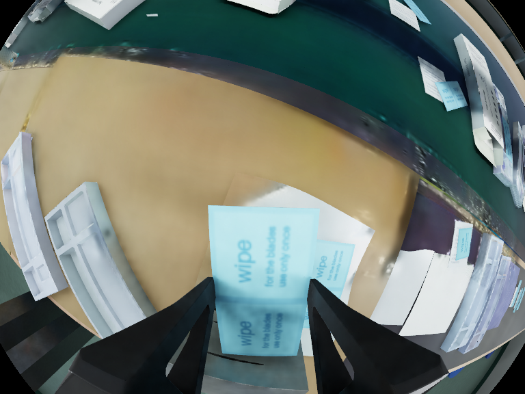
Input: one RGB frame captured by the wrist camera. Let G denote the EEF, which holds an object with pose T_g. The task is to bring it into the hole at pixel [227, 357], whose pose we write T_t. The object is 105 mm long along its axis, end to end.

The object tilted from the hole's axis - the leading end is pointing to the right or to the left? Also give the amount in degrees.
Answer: right, 15.5°
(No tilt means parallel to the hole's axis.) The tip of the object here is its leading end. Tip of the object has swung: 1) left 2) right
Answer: 2
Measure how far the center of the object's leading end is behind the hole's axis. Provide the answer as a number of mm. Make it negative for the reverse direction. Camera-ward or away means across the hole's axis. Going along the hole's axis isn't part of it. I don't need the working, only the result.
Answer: 8
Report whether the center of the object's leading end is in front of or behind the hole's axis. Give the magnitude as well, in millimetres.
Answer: behind, 8 mm
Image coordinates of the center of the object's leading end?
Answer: (259, 355)
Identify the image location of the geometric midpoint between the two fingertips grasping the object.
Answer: (261, 287)
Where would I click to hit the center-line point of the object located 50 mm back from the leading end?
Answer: (261, 304)
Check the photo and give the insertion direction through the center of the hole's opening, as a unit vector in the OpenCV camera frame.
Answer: [-0.30, 0.93, 0.19]
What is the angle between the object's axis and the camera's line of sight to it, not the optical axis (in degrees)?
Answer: 35.4°
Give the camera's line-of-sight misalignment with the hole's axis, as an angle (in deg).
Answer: 33.5°
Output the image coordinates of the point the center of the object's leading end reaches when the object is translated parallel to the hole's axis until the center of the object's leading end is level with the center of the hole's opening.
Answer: (256, 360)
